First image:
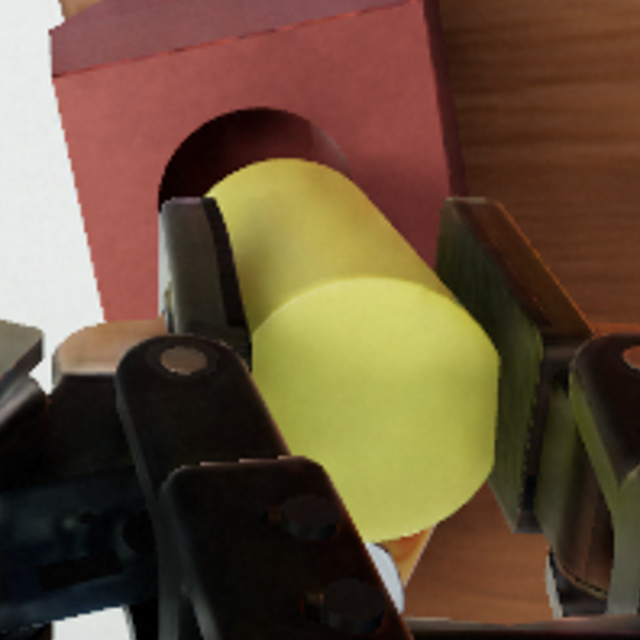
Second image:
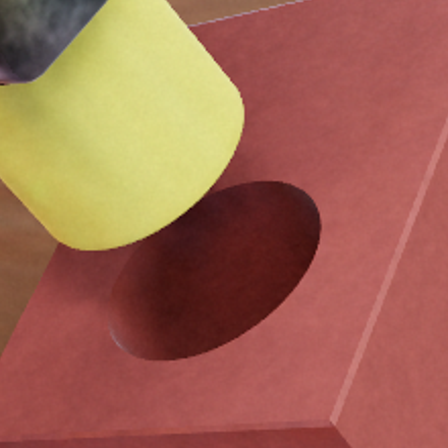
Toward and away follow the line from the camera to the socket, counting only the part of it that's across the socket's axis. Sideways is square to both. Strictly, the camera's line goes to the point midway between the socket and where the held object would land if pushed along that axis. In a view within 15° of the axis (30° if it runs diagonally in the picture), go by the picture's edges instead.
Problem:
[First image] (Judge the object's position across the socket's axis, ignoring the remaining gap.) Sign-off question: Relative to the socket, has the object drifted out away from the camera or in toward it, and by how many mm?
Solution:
Out away from the camera, 3.1 mm

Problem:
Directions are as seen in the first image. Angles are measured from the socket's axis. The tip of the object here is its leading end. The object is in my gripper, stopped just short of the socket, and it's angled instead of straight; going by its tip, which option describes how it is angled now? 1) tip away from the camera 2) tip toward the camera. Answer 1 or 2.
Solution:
1

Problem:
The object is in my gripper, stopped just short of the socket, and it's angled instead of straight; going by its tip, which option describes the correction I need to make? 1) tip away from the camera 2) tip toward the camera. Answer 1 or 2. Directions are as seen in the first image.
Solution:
2
